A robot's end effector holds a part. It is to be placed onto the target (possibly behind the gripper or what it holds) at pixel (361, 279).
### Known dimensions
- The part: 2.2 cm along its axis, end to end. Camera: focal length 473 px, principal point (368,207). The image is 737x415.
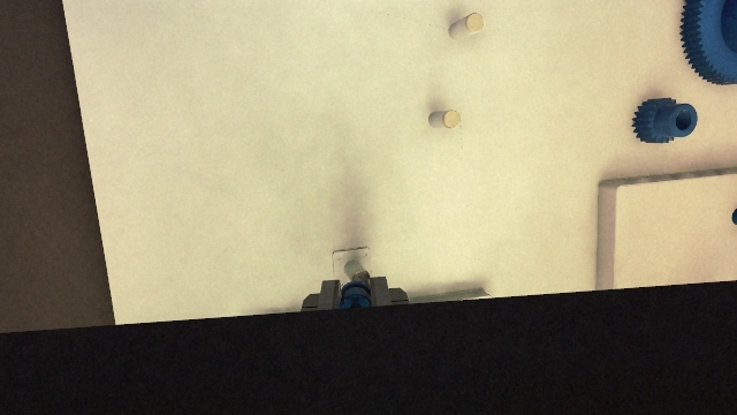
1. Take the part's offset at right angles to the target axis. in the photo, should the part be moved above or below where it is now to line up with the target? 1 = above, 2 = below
1

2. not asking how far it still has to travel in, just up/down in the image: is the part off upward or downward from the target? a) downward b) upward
a

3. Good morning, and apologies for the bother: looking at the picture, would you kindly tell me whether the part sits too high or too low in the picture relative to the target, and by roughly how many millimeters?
Too low, by 6.0 mm

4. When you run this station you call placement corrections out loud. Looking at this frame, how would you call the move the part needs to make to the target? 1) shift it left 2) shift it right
2

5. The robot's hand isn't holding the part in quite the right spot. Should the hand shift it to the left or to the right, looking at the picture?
It should shift it to the right.

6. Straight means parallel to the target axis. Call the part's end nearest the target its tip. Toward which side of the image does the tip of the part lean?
Right
